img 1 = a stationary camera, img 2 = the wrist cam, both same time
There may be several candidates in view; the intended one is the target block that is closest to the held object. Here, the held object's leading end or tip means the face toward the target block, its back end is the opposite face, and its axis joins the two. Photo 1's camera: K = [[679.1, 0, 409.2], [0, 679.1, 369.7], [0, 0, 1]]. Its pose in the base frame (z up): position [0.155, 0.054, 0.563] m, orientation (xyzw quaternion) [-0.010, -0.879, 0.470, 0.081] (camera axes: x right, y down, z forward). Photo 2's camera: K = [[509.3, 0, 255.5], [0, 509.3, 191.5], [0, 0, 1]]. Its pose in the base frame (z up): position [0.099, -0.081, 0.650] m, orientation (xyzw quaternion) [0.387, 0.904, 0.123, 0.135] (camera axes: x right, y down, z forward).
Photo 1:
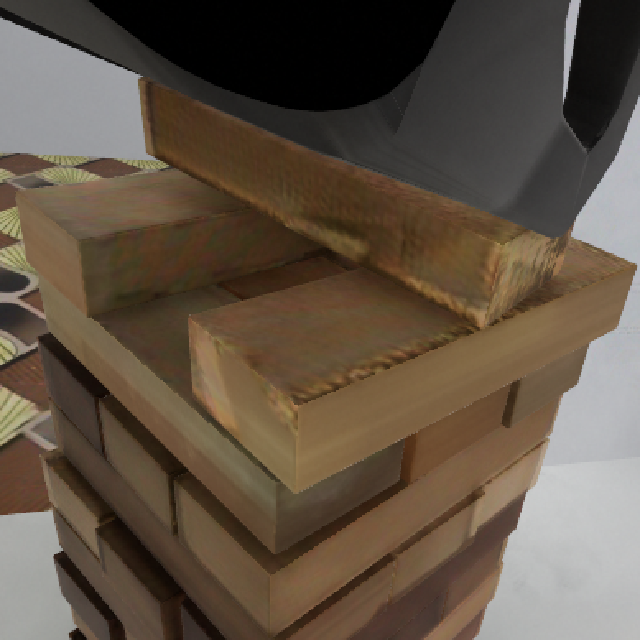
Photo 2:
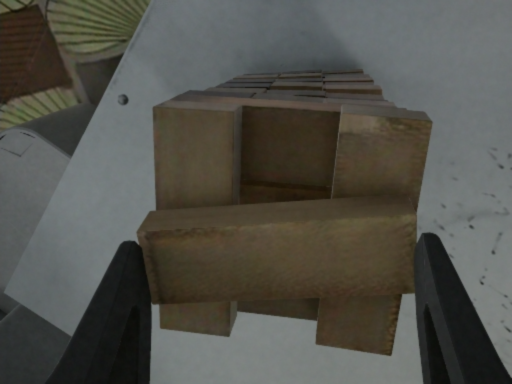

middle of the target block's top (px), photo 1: (325, 298)
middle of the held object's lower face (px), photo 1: (340, 210)
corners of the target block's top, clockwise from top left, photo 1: (223, 281), (325, 254), (427, 314), (326, 353)
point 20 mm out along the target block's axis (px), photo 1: (334, 184)
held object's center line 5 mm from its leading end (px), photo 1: (342, 180)
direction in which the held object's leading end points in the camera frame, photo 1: [-0.14, 0.78, 0.61]
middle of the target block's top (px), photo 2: (283, 222)
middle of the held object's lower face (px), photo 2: (278, 239)
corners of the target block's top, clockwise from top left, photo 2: (239, 183), (331, 190), (325, 260), (238, 251)
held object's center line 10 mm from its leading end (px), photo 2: (276, 257)
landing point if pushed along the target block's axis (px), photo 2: (283, 217)
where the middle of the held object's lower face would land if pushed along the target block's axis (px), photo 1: (333, 296)

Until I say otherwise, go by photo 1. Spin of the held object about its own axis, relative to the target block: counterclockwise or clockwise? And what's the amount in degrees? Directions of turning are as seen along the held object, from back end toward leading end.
counterclockwise, 8°

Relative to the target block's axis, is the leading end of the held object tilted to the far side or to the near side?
far side

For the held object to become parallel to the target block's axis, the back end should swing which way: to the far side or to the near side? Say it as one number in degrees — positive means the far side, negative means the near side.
5

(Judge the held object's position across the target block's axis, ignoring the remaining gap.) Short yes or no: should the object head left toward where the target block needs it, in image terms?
Yes

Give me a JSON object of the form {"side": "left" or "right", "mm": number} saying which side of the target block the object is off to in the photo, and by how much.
{"side": "right", "mm": 1}
